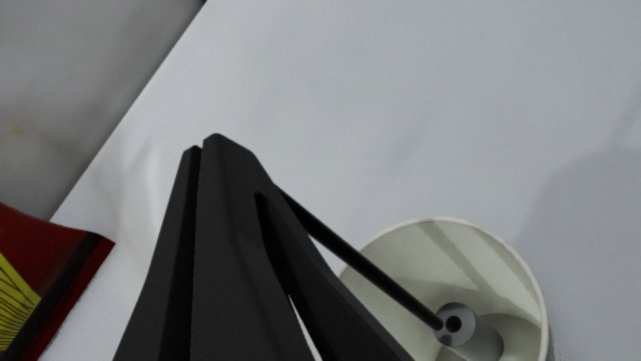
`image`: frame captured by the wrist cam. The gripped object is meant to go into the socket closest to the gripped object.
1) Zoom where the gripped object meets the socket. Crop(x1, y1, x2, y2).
crop(390, 251, 500, 361)
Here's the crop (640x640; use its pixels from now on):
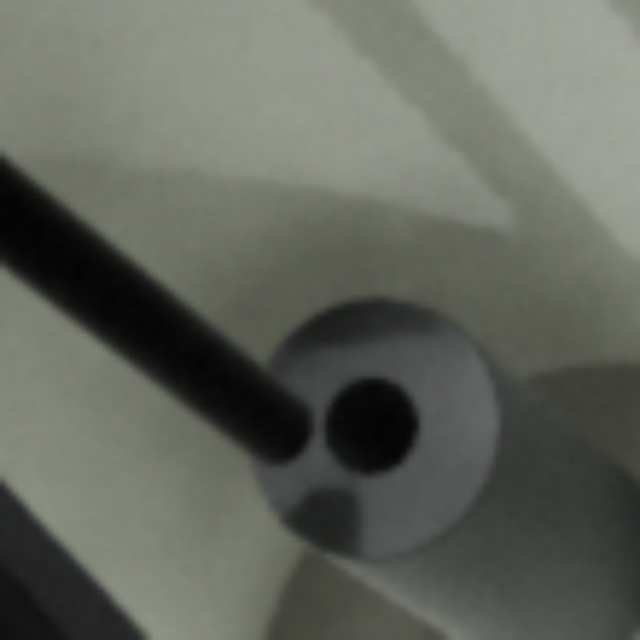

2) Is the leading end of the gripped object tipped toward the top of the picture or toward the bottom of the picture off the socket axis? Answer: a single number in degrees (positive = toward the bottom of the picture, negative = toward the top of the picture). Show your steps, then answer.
Leading end at [275, 426]
30 mm back along its center line: [52, 250]
If it were straight, that would be at [72, 284]
The difference has a component of 37.9 px toward the top of the picture
At about 17.79 px/mm, that's 37.9 / 17.79 = 2.1 mm
Its rear end leans asin(2.1 / 30) = 4° that way, so its leading end points toward the bottom of the picture
So: 4

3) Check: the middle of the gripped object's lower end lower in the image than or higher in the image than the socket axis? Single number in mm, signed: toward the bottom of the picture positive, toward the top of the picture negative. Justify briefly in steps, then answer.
Leading end at [275, 426], socket at [370, 426]
Gap along the axis ≈ 10.9 mm
Pushed straight in, it lands at [339, 471]
Its miss has a component of 40.1 px toward the bottom of the picture
Scale that way ≈ 15.89 px/mm
Offset = 40.1 / 15.89 = 2.5 mm
So: 2.5

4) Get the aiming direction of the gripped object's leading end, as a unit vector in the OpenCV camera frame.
[0.53, 0.48, 0.70]

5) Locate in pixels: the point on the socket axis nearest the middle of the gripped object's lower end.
[308, 379]

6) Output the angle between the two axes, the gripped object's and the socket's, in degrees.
5
